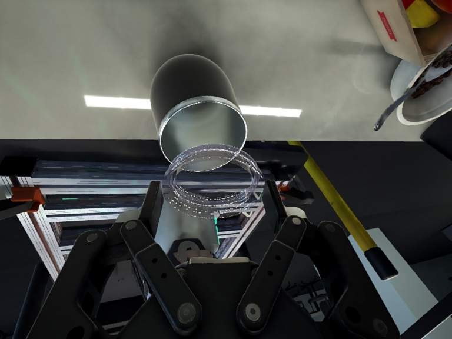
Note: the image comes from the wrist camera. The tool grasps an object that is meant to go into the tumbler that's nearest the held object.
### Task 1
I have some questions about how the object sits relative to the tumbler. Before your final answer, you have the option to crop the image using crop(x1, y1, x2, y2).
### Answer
crop(110, 60, 300, 250)
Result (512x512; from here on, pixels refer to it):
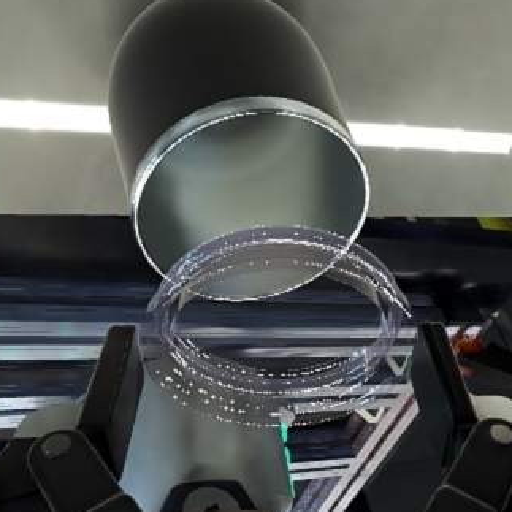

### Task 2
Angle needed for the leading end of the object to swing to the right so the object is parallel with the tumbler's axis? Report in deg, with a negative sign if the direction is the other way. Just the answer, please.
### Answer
-12

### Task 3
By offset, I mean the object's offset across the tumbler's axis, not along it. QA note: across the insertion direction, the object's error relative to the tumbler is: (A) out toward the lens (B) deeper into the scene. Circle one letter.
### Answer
B

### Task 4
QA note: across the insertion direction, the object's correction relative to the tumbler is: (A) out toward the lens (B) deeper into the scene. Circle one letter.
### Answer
A
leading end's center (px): (279, 311)
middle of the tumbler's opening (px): (256, 218)
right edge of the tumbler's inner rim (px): (365, 186)
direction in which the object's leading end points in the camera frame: [-0.05, -0.74, 0.67]
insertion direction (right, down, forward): [-0.26, -0.71, 0.65]
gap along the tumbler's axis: 33.6 mm
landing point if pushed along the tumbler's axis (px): (258, 239)
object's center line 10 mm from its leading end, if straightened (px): (287, 336)
